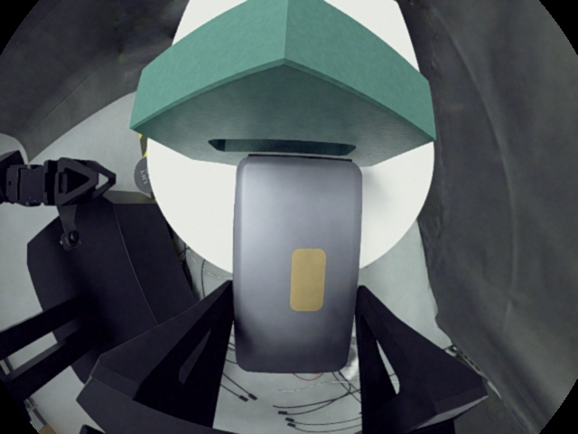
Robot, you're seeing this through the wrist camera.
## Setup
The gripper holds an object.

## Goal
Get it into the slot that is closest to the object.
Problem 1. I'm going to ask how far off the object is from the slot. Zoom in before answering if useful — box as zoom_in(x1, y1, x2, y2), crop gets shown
zoom_in(130, 40, 460, 370)
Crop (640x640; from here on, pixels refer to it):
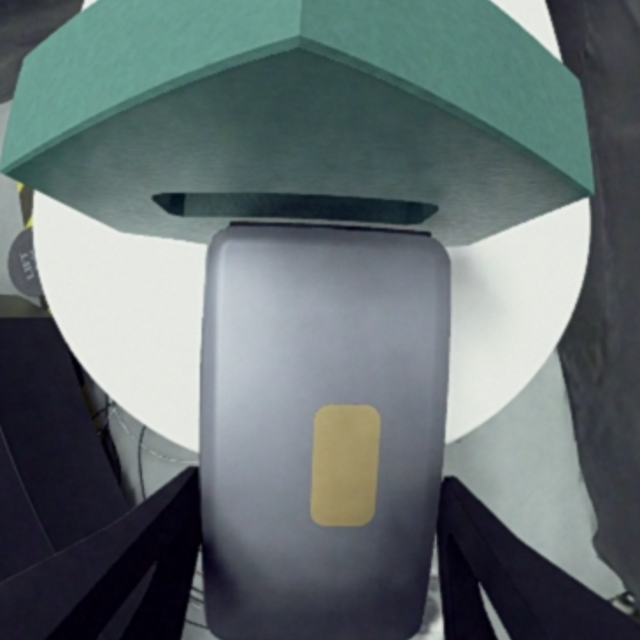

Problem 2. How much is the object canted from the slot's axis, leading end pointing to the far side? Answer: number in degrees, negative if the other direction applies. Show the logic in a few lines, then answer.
If it were straight, the object would be seen about 78° from end-on
It's seen about 75° from end-on
Its rear end leans 78 - 75 = 3° to the near side, so its leading end points to the far side
Final answer: 3

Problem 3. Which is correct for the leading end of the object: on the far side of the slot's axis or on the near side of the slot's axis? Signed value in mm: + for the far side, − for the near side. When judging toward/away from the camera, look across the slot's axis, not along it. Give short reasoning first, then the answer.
Leading end at (330, 231), slot at (295, 207)
Gap along the axis ≈ 3.5 mm
Pushed straight in, it lands at (330, 218)
Its miss has a component of 9.4 px to the far side
Scale that way ≈ 0.93 px/mm
Offset = 9.4 / 0.93 = 10.1 mm
Final answer: 10.1

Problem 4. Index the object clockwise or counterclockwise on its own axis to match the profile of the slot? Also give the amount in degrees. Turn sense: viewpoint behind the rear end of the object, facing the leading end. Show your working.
Across its leading end, its midline runs from (229, 227) to (427, 237)
Matched to the slot, that would run from (229, 227) to (427, 237)
So it's rolled about 0°
Final answer: 0°
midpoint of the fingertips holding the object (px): (320, 491)
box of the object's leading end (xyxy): [225, 219, 435, 244]
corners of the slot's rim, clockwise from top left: (144, 193), (446, 205), (417, 226), (172, 217)
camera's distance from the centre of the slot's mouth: 11.0 cm
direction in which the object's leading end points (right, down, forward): [0.04, -1.00, 0.01]
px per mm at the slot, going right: 4.1
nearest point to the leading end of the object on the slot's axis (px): (294, 221)
